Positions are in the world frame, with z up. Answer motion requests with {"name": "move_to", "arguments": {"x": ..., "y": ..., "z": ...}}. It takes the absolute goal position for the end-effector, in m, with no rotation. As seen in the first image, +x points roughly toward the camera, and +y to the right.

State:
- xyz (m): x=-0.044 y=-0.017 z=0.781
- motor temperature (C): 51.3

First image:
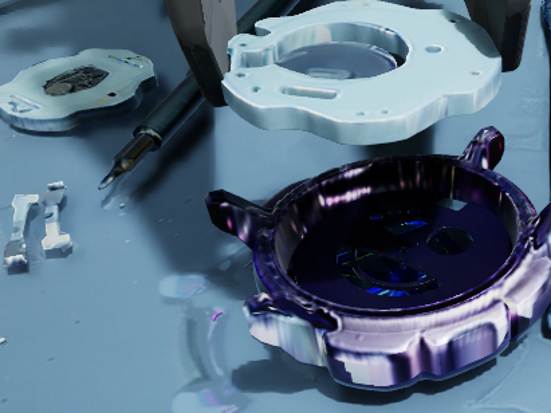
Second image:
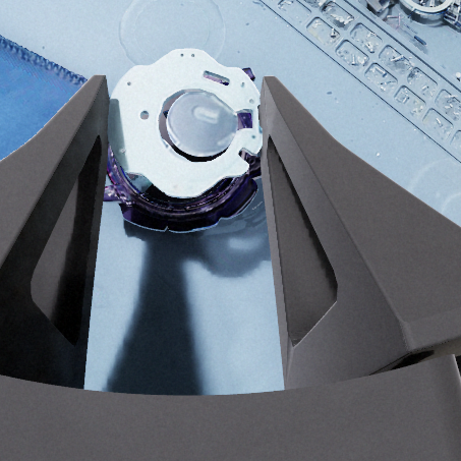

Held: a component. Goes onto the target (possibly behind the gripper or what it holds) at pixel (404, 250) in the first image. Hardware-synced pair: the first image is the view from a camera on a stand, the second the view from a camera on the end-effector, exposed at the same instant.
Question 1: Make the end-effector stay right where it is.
{"name": "move_to", "arguments": {"x": -0.044, "y": -0.017, "z": 0.781}}

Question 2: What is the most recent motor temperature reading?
51.3 C
